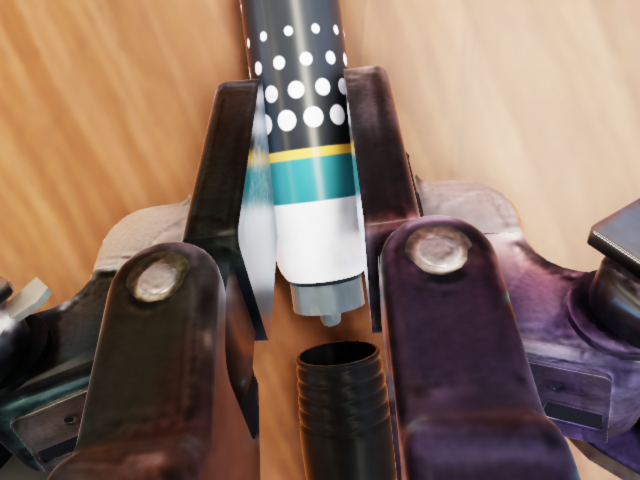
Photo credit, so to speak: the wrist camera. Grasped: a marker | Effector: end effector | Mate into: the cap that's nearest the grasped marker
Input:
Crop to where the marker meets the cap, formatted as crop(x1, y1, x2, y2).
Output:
crop(190, 120, 520, 450)
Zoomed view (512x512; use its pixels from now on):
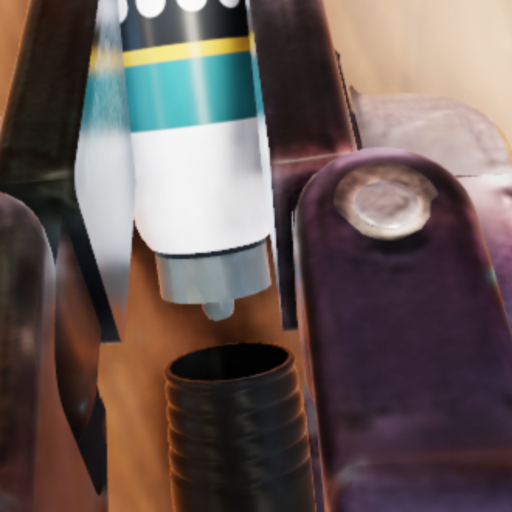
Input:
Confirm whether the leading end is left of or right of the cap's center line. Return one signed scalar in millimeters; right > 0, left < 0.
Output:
0
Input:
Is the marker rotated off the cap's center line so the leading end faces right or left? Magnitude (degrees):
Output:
0 degrees
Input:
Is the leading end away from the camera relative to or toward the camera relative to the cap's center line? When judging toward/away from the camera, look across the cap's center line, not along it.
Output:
Toward
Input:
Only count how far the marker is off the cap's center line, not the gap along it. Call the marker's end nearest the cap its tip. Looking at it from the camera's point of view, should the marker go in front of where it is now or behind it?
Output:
behind
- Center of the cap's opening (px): [228, 361]
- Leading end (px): [220, 320]
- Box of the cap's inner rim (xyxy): [169, 343, 288, 381]
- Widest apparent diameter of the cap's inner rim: 120 px
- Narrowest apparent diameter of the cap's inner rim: 35 px
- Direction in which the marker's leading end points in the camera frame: [0.13, 0.99, 0.11]
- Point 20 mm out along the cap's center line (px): [207, 193]
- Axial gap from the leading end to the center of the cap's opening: 5 mm
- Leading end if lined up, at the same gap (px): [223, 316]
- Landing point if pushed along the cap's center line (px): [226, 366]
